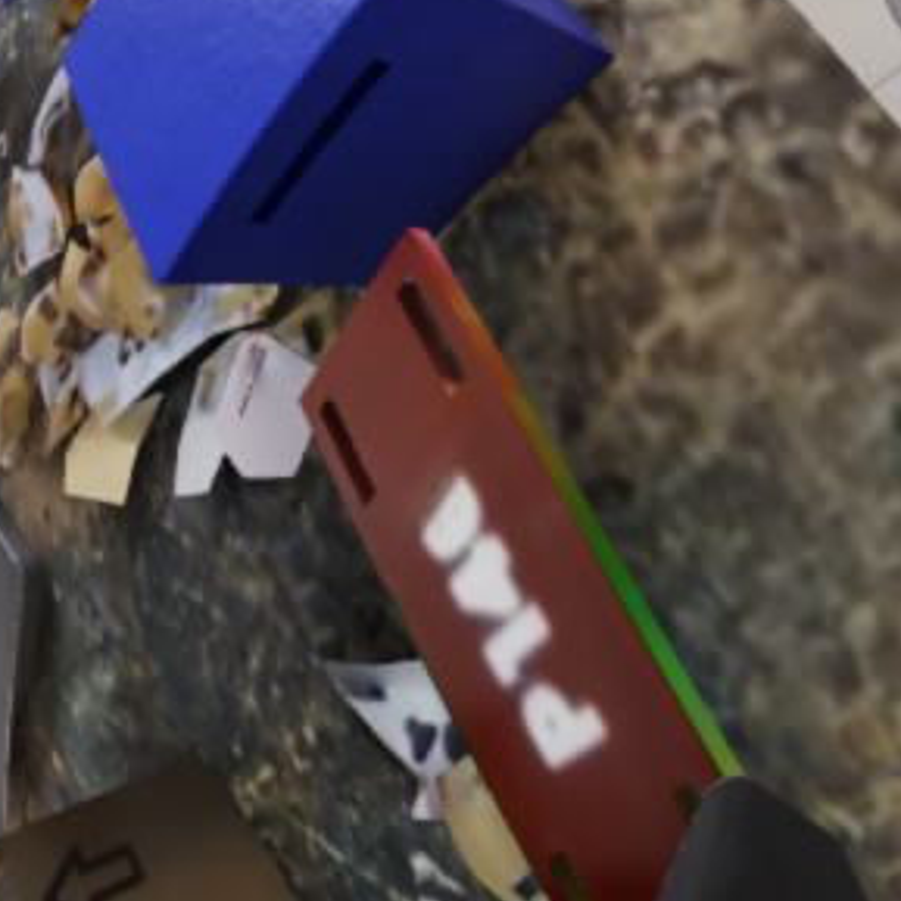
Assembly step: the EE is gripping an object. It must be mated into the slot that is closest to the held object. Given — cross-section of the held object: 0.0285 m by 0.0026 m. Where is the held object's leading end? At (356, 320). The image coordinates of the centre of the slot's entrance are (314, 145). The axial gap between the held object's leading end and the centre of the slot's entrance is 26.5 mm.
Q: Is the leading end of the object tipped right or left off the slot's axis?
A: Right
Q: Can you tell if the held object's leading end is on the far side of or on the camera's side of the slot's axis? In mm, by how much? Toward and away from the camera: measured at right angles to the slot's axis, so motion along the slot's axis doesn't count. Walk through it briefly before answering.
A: Leading end at (356, 320), slot at (314, 145)
Gap along the axis ≈ 26.5 mm
Pushed straight in, it lands at (266, 164)
Its miss has a component of 9.0 px towards the camera
Scale that way ≈ 4.57 px/mm
Offset = 9.0 / 4.57 = 2.0 mm
Answer: 2.0 mm to the camera's side
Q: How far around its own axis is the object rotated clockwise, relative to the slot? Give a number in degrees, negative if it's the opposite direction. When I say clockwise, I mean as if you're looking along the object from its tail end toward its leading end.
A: -7
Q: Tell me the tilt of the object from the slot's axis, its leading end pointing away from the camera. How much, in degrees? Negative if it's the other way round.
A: 9
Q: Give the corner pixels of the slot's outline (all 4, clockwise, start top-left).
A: (373, 58), (392, 64), (265, 224), (246, 223)
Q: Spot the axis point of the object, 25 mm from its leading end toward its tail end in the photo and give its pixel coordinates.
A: (447, 497)
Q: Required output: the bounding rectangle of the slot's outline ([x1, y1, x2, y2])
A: [246, 58, 392, 224]
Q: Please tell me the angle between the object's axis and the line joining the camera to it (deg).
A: 55
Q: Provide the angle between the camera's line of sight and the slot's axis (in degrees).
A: 53
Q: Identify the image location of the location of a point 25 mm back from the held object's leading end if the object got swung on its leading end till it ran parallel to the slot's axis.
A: (464, 501)
